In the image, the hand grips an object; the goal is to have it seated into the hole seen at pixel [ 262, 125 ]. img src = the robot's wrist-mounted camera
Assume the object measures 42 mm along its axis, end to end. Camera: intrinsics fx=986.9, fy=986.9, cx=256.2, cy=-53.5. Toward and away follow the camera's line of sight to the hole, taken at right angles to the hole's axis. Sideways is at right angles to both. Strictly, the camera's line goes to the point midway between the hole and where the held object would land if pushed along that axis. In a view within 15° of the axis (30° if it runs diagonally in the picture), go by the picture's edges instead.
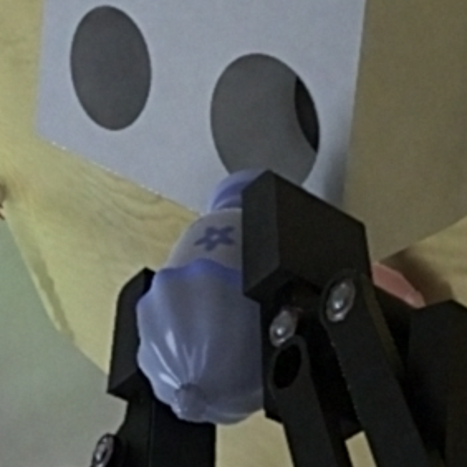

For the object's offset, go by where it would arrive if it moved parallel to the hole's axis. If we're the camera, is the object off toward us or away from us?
toward us
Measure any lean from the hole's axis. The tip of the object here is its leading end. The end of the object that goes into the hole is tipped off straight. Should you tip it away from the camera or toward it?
toward
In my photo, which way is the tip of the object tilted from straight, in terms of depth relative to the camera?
Away from the camera
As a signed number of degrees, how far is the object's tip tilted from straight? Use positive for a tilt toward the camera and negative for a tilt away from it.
-17.1°
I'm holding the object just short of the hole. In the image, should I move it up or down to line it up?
up
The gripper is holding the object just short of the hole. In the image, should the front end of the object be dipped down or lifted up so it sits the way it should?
down
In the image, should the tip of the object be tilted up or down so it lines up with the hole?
down
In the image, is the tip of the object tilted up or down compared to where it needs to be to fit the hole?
up
